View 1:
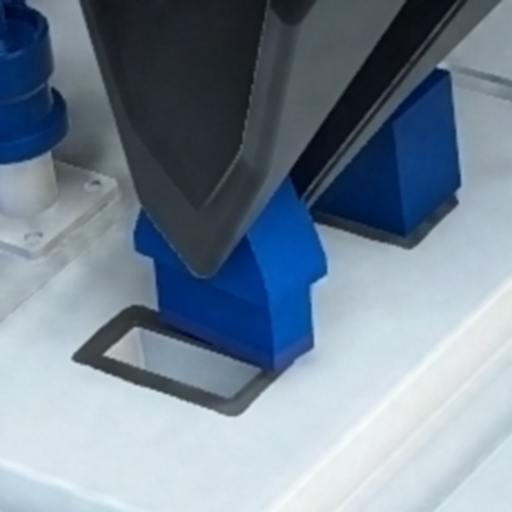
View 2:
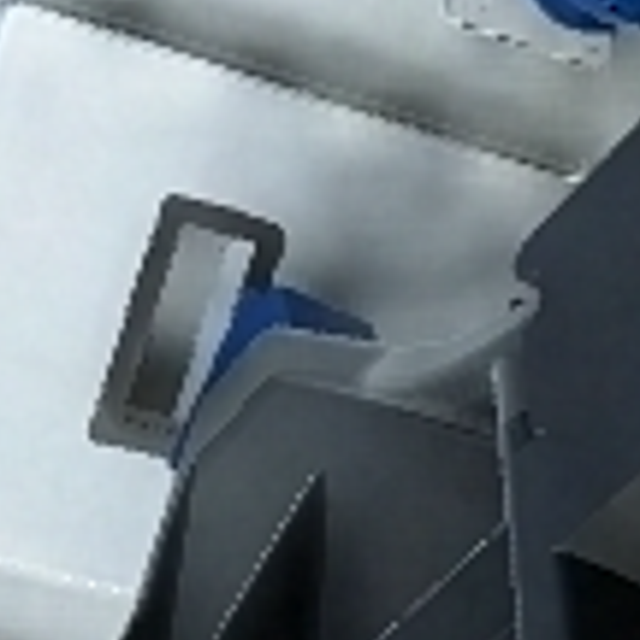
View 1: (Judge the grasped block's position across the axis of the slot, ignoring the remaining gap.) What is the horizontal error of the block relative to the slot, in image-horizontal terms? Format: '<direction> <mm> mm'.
right 6.7 mm

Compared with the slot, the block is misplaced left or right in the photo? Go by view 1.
Right

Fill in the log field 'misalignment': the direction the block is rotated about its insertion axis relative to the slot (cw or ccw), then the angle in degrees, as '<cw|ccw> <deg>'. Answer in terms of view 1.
cw 7

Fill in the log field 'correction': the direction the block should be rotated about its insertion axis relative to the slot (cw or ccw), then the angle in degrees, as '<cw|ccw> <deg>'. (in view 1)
ccw 7

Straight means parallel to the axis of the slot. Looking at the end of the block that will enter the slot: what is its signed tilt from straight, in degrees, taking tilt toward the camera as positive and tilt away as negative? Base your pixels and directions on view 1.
3°

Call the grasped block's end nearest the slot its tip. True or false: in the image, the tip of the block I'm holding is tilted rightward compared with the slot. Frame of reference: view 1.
False

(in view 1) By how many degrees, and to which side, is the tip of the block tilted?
3° to the left

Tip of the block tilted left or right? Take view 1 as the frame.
Left

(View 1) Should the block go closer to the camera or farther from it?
Closer
